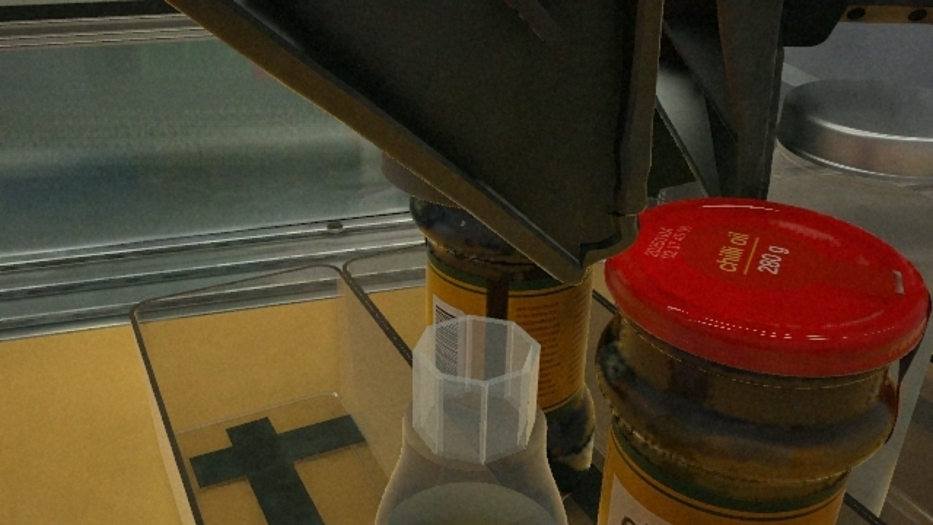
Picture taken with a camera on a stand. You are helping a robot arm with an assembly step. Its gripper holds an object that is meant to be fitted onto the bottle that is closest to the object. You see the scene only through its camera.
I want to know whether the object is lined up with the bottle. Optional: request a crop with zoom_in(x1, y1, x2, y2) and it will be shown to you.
zoom_in(330, 30, 690, 390)
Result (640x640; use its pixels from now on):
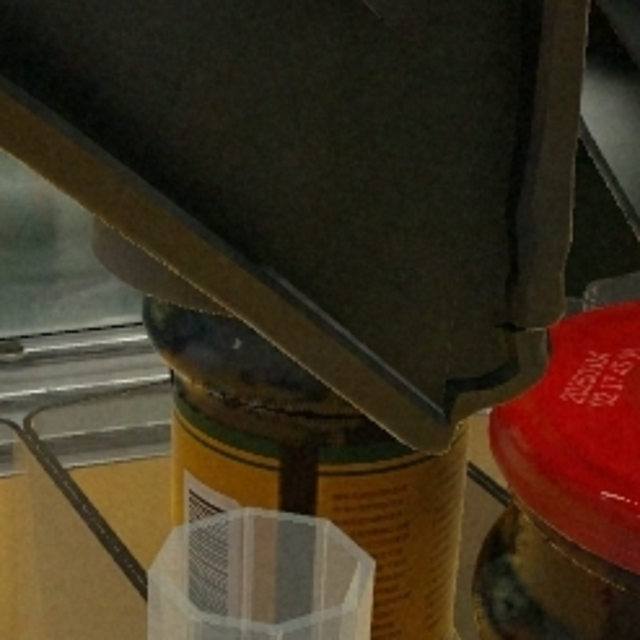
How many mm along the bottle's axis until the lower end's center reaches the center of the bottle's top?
31.2 mm
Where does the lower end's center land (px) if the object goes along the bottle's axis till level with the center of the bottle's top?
(245, 569)
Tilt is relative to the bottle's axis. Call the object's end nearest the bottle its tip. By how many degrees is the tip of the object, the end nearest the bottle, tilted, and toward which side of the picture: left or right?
4.1° to the left
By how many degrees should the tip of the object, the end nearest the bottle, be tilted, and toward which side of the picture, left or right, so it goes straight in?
4.1° to the right
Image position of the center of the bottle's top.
(262, 566)
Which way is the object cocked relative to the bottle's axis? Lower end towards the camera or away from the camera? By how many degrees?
1.3° towards
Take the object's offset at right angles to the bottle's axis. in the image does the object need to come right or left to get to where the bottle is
right
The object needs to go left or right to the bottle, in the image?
Right
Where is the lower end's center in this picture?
(252, 255)
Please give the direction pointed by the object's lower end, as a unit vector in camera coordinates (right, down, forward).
[-0.09, 0.89, 0.45]
